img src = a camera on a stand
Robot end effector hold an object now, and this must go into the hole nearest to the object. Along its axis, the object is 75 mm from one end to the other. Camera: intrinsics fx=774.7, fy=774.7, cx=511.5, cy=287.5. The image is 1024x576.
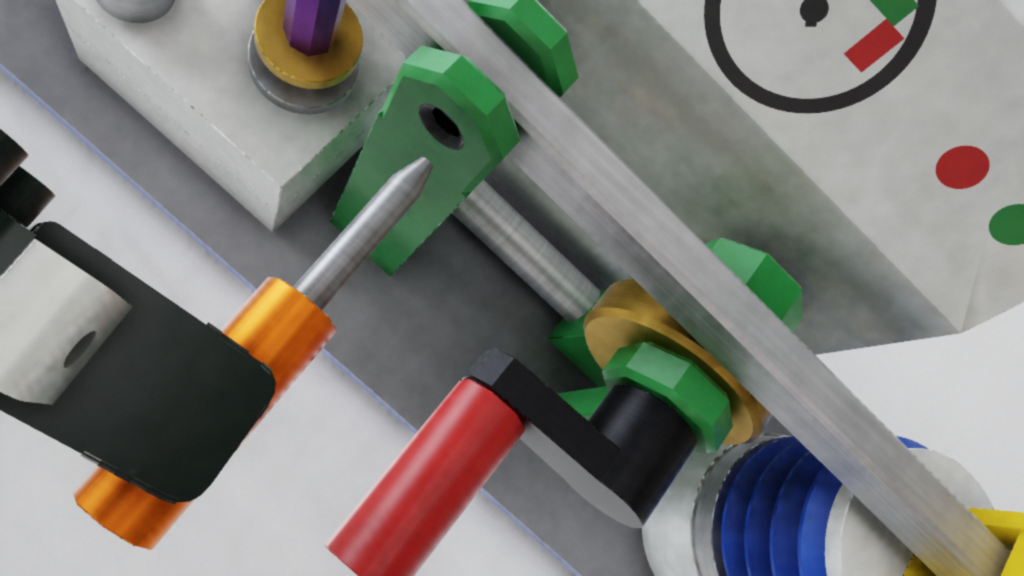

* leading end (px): [426, 162]
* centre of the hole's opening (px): [441, 127]
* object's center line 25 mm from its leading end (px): [335, 266]
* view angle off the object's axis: 67.1°
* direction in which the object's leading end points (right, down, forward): [0.57, -0.75, 0.34]
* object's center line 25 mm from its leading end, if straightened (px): [329, 260]
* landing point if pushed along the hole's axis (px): [453, 136]
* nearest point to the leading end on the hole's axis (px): [414, 153]

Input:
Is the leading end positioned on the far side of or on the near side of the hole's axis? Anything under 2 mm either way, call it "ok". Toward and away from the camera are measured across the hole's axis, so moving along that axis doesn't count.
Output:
ok

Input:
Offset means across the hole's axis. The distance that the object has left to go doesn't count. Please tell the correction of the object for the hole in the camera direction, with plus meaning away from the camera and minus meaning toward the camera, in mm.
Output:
+1.0 mm

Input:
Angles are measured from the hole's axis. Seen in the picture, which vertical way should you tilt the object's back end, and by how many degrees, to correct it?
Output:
Up, 3.2°

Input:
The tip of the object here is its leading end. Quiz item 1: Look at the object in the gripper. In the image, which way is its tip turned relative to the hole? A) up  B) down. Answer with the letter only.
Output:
A
